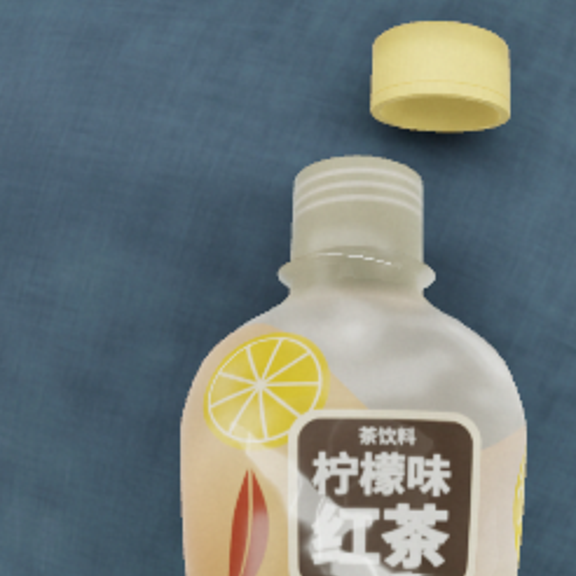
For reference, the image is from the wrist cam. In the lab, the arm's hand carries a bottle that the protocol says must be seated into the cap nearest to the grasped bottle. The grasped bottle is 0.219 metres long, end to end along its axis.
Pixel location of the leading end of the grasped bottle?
(358, 185)

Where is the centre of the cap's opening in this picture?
(440, 114)

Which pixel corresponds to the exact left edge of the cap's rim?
(379, 112)

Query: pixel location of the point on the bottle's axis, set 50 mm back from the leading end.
(354, 419)

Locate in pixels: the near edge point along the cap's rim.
(444, 96)

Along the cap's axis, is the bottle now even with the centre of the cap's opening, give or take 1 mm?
No

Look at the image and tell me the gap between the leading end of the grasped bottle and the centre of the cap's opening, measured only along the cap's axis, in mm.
20.8 mm

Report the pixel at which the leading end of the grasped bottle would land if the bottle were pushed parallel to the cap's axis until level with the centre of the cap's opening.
(359, 94)

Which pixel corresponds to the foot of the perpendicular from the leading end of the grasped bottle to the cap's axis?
(439, 198)

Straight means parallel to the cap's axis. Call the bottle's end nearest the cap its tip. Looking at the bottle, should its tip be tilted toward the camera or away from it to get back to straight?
toward

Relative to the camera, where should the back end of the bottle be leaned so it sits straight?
Away from the camera

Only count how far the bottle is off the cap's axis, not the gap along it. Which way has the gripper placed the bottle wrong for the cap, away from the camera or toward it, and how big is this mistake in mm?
Toward the camera, 13.7 mm.
